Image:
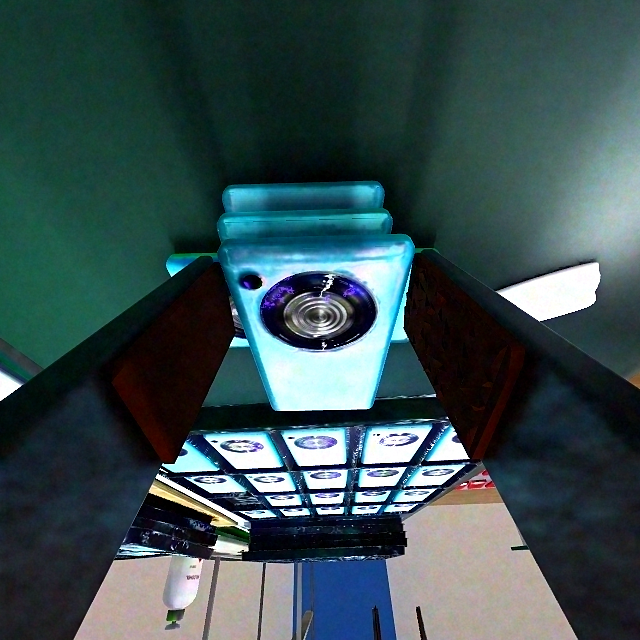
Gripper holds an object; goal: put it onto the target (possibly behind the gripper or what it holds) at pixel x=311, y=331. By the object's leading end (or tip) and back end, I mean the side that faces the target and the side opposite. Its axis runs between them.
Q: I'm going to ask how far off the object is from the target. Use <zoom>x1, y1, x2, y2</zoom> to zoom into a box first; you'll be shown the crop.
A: <zoom>100, 120, 480, 500</zoom>
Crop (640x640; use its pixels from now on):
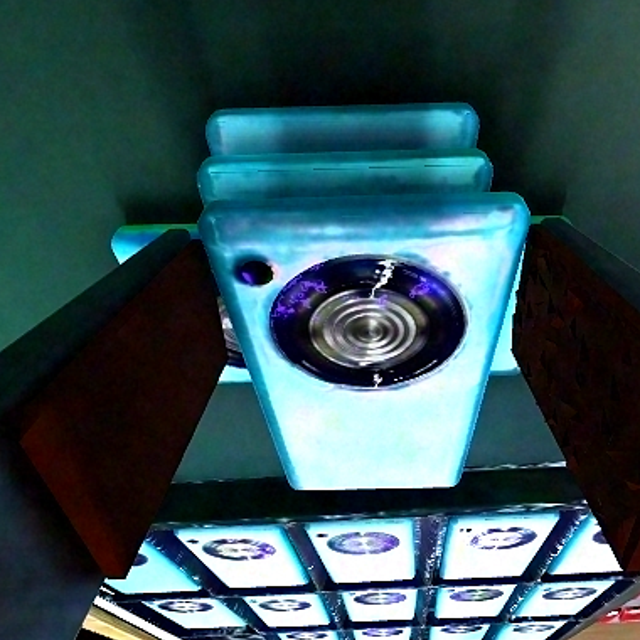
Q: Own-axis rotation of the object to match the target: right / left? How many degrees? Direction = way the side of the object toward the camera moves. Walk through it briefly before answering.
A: Across its leading end, its midline runs from [260, 381] to [481, 375]
Matched to the target, that would run from [260, 380] to [481, 376]
So it's rolled about 0°
Final answer: 0°
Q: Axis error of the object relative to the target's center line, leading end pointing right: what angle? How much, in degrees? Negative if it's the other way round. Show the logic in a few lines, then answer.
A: Leading end at [370, 378]
10 mm back along its center line: [371, 412]
If it were straight, that would be at [371, 412]
The difference has a component of 0.7 px left
At about 4.22 px/mm, that's 0.7 / 4.22 = 0.2 mm
Its back end leans asin(0.2 / 10) = 1° that way, so its leading end points right
Final answer: 1
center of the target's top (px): [355, 355]
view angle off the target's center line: 51°
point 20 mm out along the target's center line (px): [356, 422]
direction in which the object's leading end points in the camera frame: [-0.01, -0.75, 0.66]
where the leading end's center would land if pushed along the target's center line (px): [369, 355]
